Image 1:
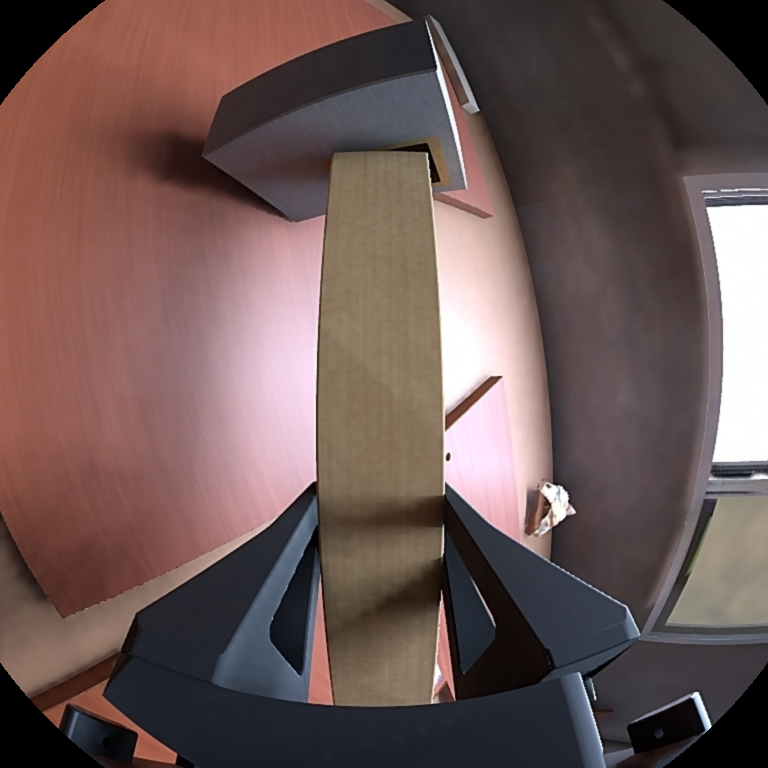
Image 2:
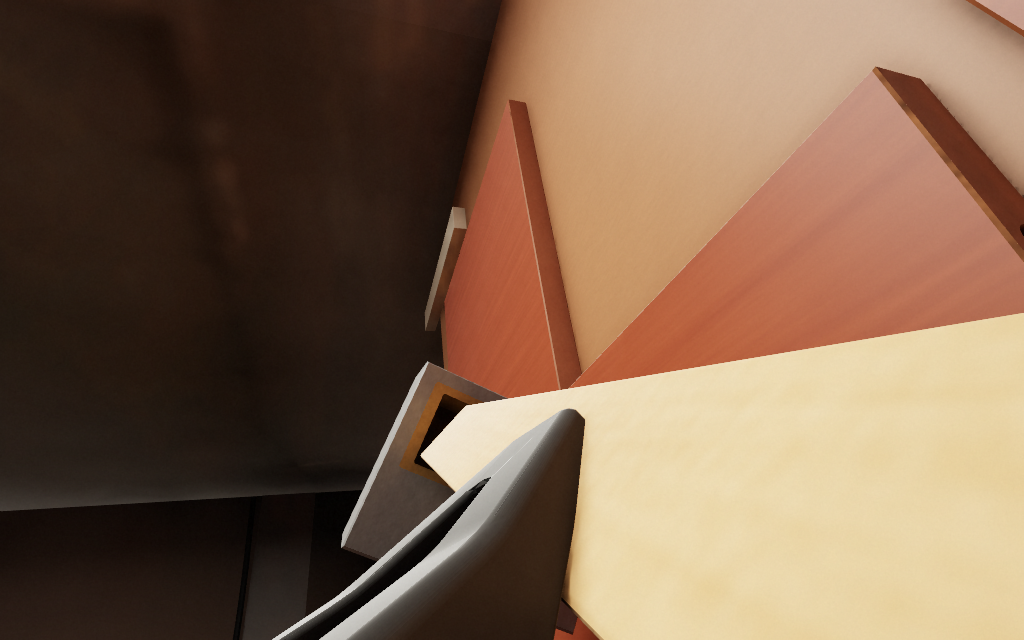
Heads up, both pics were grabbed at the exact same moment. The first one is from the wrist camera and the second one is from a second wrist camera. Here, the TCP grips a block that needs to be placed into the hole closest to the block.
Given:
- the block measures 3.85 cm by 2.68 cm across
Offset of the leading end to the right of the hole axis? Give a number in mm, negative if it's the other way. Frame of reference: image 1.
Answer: -4.2

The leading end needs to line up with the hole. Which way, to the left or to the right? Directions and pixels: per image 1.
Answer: Right
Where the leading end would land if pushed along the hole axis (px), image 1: [379, 165]
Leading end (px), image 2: [477, 462]
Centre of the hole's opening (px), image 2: [475, 446]
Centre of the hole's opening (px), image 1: [389, 171]
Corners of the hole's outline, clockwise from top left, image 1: [332, 164], [427, 142], [441, 182], [359, 196]
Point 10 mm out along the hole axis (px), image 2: [481, 446]
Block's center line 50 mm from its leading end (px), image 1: [379, 269]
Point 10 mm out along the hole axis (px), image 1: [389, 188]

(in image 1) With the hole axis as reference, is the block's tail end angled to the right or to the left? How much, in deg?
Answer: Left, 1 degree
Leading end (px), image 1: [379, 171]
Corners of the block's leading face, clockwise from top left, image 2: [466, 405], [532, 469], [489, 522], [419, 455]
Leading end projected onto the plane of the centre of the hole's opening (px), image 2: [475, 462]
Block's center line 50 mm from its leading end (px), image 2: [507, 476]

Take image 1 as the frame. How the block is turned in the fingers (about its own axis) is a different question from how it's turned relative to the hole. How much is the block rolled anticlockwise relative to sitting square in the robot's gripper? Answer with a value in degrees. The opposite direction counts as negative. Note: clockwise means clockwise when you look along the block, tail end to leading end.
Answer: 1

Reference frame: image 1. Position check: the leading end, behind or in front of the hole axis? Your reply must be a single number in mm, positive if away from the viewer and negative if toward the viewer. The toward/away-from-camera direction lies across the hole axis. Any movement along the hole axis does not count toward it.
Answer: -4.6

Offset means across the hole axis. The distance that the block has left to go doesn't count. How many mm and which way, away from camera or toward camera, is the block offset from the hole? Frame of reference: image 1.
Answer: 4.6 mm toward the camera.

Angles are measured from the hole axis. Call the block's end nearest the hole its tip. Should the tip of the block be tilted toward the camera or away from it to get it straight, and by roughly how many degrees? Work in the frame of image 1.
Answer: Toward the camera, 6°

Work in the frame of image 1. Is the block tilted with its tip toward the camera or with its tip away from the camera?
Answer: It's tilted 6° with its tip away from the camera.

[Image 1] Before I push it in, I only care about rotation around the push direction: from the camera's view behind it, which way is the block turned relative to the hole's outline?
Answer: Clockwise

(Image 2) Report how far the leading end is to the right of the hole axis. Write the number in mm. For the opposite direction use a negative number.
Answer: 0.4
